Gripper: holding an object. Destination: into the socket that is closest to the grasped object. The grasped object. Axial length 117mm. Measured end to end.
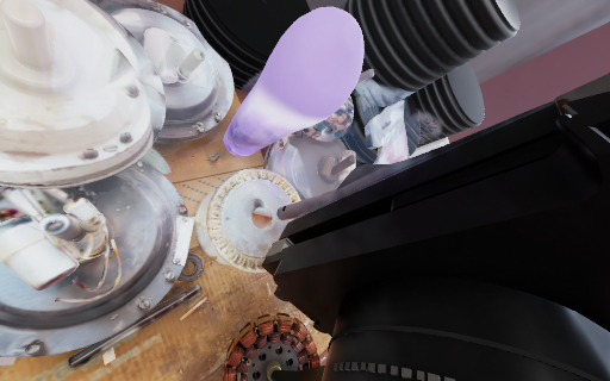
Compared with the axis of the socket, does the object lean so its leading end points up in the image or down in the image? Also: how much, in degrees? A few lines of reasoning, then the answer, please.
Leading end at [282, 213]
30 mm back along its center line: [299, 209]
If it were straight, that would be at [299, 209]
The difference has a component of 0.4 px up in the image
At about 1.13 px/mm, that's 0.4 / 1.13 = 0.4 mm
Its tail end leans asin(0.4 / 30) = 1° that way, so its leading end points down in the image
=> 1° down
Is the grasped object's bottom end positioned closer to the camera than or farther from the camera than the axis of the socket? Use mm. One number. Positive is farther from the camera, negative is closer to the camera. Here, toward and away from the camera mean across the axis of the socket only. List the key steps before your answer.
Leading end at [282, 213], socket at [262, 218]
Gap along the axis ≈ 63.7 mm
Pushed straight in, it lands at [257, 219]
Its miss has a component of 5.7 px closer to the camera
Scale that way ≈ 0.77 px/mm
Offset = 5.7 / 0.77 = 7.4 mm
=> -7.4
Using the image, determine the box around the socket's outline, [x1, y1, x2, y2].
[251, 206, 272, 229]
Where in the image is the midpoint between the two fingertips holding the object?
[376, 174]
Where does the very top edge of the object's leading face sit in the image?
[281, 206]
